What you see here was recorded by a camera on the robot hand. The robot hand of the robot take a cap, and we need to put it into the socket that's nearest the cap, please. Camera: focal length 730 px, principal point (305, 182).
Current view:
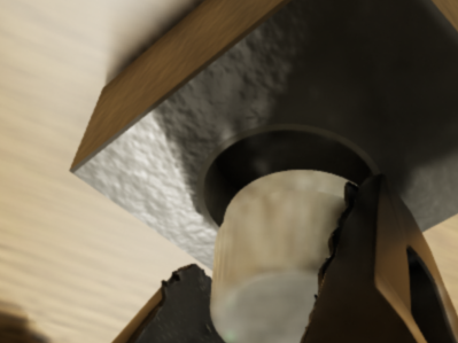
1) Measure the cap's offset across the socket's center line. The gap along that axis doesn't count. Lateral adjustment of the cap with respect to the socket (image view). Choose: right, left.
Left
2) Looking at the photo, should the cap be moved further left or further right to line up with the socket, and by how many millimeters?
Further left, 2.6 mm
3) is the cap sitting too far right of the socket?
yes
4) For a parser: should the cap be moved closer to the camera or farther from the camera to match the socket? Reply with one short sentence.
It should be moved closer to the camera.
